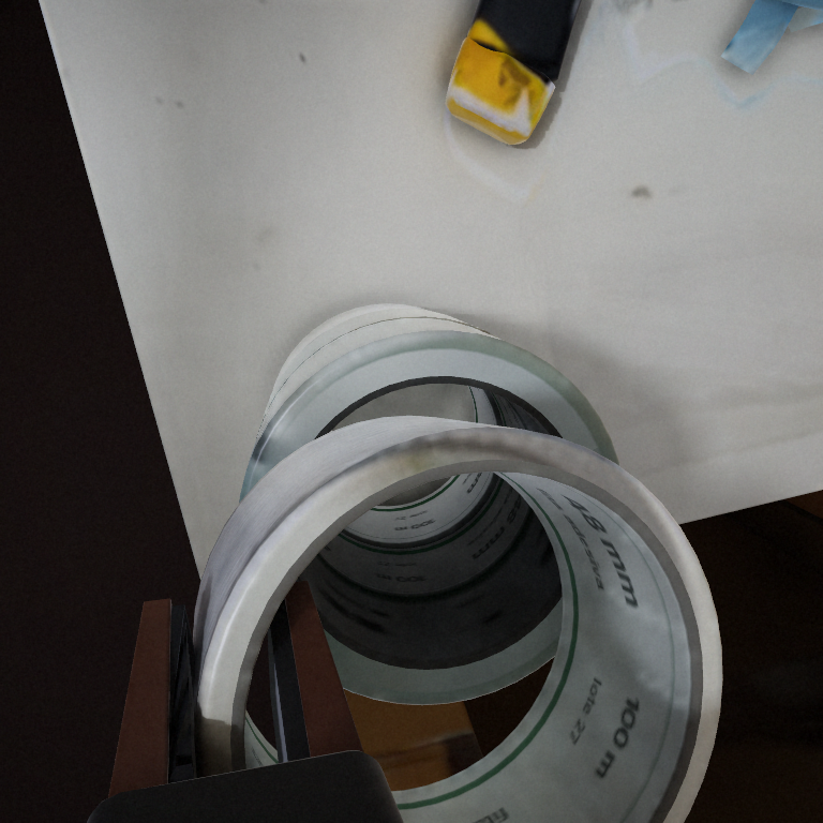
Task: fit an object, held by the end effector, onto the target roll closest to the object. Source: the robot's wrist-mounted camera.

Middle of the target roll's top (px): [438, 528]
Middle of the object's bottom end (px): [405, 620]
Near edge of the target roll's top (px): [373, 342]
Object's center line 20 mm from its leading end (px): [433, 650]
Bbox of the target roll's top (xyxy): [237, 330, 626, 705]
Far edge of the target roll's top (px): [495, 694]
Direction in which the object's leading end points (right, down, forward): [-0.28, -0.04, 0.96]
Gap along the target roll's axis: 0.036 m
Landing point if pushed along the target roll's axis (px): [389, 557]
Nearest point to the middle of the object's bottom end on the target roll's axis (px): [464, 584]

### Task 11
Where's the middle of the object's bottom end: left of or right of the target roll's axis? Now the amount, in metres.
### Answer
0.015 m left

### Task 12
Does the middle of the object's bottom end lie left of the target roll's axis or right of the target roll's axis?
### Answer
Left

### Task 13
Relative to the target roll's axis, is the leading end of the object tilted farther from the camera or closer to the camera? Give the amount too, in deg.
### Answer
5° farther

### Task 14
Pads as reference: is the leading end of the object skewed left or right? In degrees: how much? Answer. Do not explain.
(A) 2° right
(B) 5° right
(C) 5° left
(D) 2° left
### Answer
D

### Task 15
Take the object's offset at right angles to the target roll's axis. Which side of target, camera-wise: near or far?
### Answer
Far.

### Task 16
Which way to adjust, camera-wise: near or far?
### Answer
Near.

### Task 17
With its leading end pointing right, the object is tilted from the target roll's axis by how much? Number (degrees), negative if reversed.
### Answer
-11

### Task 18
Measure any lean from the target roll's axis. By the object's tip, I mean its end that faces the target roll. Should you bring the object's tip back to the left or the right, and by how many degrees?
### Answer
The right, 11°
